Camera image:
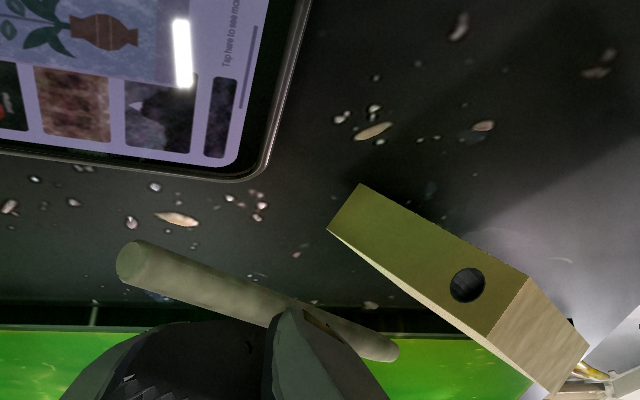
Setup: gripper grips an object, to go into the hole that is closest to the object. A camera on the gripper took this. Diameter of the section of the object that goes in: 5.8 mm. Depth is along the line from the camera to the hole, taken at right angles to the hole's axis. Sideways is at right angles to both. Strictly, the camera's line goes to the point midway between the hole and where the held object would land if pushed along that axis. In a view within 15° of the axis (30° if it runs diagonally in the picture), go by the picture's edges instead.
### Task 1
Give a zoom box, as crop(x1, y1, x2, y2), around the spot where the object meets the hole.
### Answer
crop(310, 190, 520, 400)
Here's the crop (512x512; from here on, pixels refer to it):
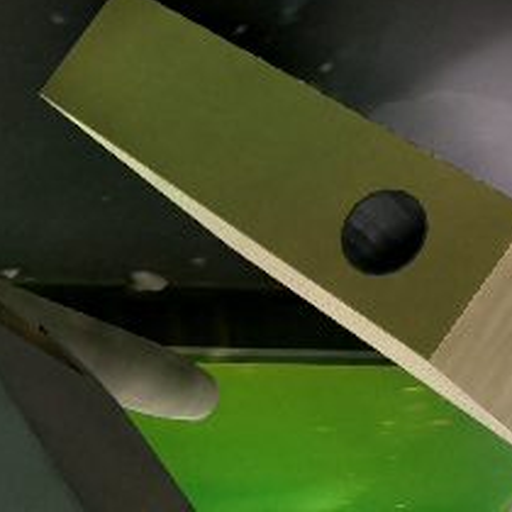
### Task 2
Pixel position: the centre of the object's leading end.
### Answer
(206, 398)
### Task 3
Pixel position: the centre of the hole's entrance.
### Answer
(383, 231)
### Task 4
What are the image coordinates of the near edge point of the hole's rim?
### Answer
(415, 253)
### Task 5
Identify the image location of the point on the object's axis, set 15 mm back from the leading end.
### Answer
(117, 367)
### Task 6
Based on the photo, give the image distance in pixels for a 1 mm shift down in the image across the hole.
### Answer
10.6
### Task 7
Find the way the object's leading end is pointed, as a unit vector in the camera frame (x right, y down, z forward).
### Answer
[0.57, 0.35, 0.75]
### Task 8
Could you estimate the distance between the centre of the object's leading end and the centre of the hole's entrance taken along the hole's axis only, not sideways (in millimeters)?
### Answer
11.1
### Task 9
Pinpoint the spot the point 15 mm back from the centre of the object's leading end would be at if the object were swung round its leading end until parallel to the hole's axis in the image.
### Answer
(115, 338)
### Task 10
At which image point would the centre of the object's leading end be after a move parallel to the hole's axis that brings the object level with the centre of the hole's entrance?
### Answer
(266, 436)
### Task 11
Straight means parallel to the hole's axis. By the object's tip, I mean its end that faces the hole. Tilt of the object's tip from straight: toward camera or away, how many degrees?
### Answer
Away, 7°
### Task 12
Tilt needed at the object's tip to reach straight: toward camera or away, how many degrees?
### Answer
Toward, 7°
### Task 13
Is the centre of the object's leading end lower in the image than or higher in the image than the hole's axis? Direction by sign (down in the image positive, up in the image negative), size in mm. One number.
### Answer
21.7
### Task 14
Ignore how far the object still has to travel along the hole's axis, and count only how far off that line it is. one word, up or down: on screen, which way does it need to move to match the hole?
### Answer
up
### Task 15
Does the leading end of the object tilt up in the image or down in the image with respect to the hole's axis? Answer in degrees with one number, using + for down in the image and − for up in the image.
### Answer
-6
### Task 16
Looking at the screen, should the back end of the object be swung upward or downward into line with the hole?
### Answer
upward
